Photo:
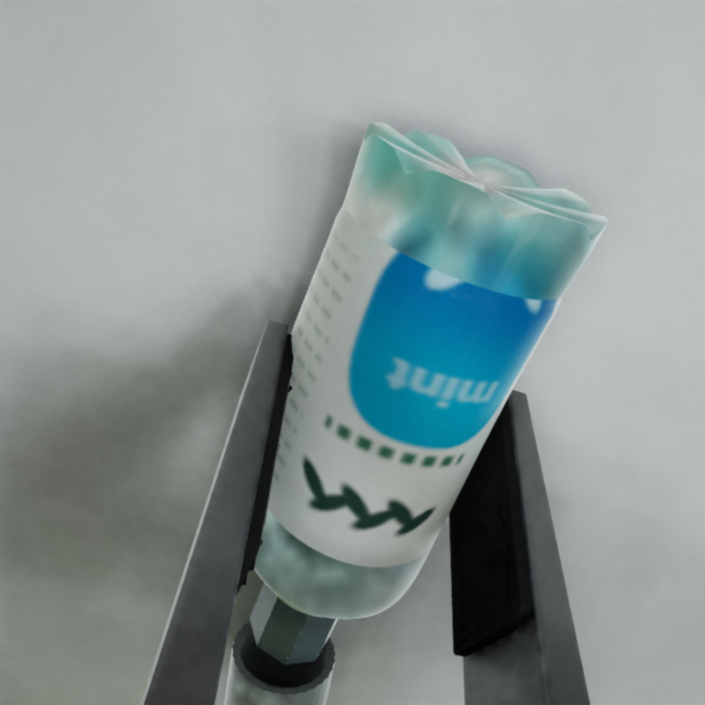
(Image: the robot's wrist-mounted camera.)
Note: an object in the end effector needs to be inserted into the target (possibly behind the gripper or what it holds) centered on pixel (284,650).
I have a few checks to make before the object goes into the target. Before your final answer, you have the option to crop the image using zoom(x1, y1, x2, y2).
zoom(60, 295, 470, 705)
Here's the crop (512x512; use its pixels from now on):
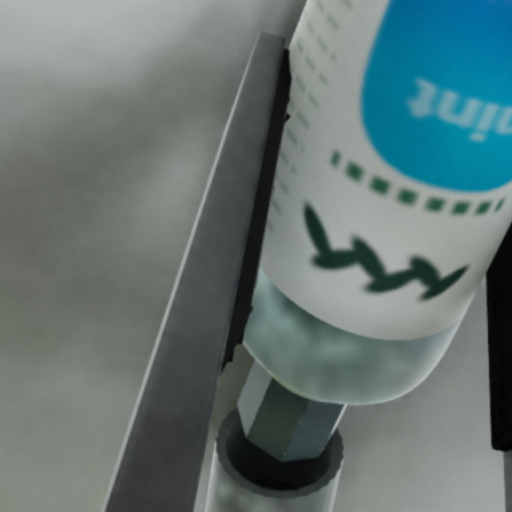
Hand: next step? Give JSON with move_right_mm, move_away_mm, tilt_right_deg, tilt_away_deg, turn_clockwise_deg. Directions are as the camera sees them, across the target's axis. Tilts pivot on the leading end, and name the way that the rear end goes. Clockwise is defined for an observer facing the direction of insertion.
{"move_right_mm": -0.2, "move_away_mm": -1.9, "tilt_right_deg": -9, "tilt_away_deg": 5, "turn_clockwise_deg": 0}
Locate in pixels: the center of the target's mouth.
(280, 443)
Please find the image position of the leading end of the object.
(286, 416)
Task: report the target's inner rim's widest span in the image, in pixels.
110 px
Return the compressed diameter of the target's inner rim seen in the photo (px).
88 px
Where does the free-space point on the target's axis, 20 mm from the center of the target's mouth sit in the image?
(295, 361)
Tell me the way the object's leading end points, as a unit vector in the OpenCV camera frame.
[-0.33, 0.84, 0.44]
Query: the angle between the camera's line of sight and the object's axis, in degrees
41 deg
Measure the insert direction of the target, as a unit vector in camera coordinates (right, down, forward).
[-0.17, 0.91, 0.36]
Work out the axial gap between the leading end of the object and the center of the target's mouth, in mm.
5 mm
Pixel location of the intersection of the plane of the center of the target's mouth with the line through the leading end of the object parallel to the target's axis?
(282, 436)
